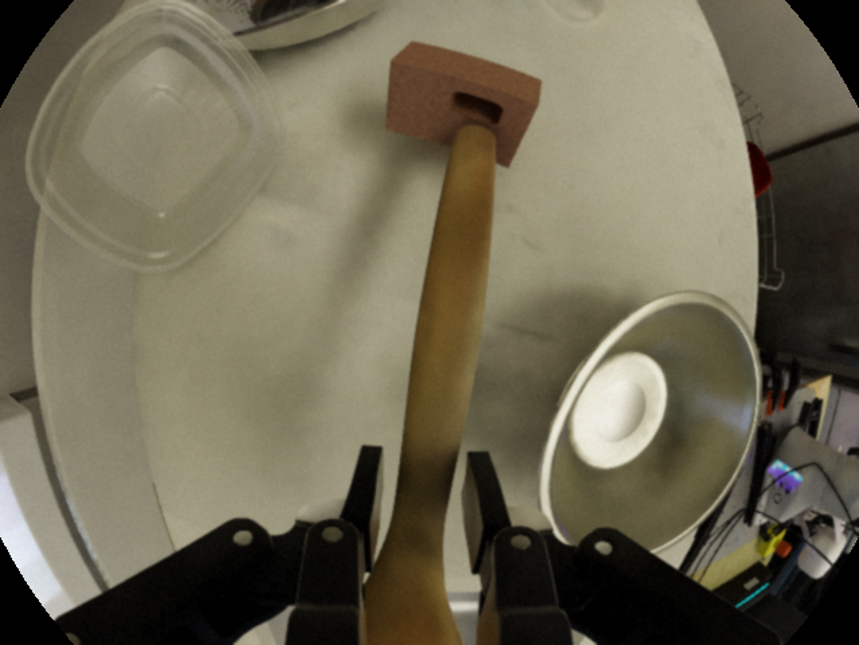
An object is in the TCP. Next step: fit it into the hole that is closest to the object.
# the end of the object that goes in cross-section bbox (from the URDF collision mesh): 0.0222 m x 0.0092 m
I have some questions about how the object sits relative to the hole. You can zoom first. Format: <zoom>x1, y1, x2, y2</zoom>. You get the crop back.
<zoom>360, 40, 560, 240</zoom>
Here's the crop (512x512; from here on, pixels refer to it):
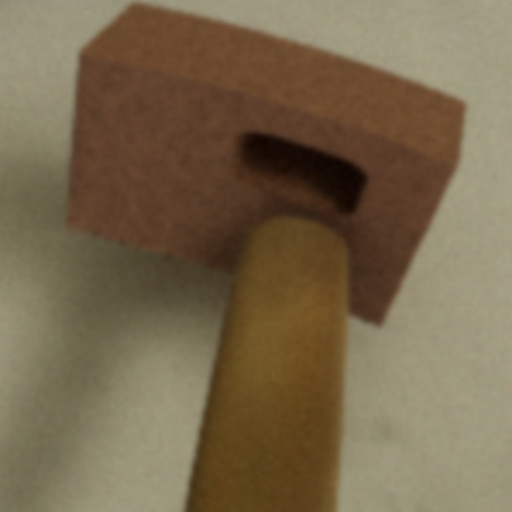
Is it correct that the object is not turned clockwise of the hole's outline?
Yes
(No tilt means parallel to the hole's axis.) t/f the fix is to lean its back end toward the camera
true
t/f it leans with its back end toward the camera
false
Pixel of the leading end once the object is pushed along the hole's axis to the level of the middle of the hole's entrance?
(300, 225)
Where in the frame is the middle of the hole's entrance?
(297, 172)
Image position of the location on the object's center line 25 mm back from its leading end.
(286, 318)
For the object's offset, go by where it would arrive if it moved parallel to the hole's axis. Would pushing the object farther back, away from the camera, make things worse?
Yes
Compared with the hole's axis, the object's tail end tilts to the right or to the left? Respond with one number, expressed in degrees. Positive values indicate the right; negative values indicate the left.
9
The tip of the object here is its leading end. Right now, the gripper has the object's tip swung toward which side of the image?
Left
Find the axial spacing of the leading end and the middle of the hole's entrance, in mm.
3.6
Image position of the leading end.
(297, 234)
